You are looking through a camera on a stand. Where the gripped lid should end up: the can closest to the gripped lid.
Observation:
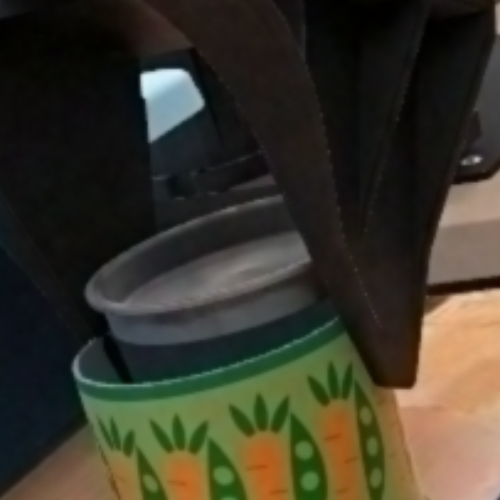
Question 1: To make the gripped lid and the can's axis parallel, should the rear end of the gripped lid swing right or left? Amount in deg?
1 degree right
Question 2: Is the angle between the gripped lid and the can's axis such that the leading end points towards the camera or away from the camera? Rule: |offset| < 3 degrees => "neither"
neither
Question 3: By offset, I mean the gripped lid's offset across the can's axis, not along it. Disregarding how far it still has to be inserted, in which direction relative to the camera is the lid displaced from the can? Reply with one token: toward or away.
away
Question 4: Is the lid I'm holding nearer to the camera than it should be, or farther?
It's farther than it should be.
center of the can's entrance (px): (217, 323)
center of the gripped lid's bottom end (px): (245, 287)
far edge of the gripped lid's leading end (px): (234, 253)
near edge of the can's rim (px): (229, 366)
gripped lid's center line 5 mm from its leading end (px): (239, 266)
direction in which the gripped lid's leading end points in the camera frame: [0.29, 0.90, 0.32]
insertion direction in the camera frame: [0.27, 0.91, 0.31]
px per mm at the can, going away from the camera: 1.3
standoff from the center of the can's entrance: 3 mm
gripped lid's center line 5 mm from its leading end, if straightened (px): (239, 265)
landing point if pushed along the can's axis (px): (250, 301)
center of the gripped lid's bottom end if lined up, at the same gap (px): (213, 309)
